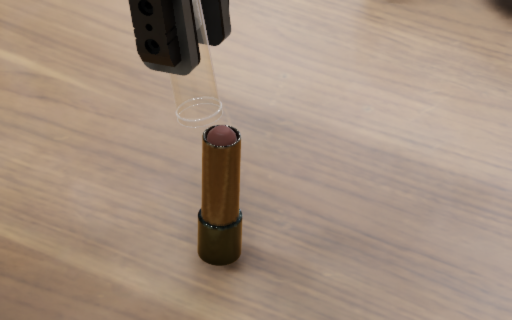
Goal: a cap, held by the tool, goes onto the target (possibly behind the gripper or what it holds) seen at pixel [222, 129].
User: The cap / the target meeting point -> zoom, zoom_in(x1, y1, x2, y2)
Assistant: zoom_in(150, 60, 250, 160)
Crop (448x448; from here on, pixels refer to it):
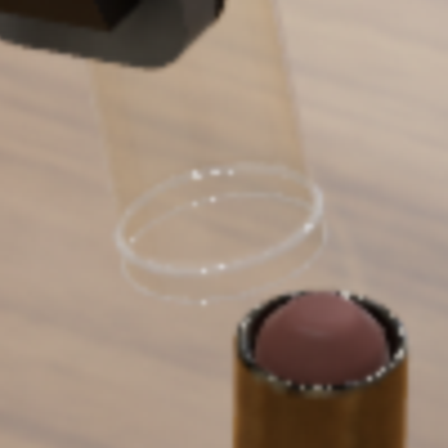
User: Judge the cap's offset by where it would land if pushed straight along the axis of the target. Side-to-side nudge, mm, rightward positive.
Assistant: 8.5 mm
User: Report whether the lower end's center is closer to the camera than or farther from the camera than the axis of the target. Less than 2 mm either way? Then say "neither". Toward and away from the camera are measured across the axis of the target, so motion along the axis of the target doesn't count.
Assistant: Farther
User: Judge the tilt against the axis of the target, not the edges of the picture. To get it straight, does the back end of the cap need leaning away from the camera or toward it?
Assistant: Toward the camera
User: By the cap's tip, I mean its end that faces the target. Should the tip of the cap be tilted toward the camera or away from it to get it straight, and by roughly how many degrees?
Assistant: Away from the camera, 6°
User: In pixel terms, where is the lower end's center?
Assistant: (225, 249)
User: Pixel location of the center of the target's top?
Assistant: (322, 310)
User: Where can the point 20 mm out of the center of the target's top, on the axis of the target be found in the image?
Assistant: (326, 118)
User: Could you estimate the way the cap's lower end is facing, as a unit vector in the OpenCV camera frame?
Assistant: [0.16, 0.84, 0.51]
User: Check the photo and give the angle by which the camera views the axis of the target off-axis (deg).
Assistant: 54°
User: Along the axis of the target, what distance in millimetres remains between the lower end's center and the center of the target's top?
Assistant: 3.0 mm
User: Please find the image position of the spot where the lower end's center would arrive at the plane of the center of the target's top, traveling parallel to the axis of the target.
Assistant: (224, 278)
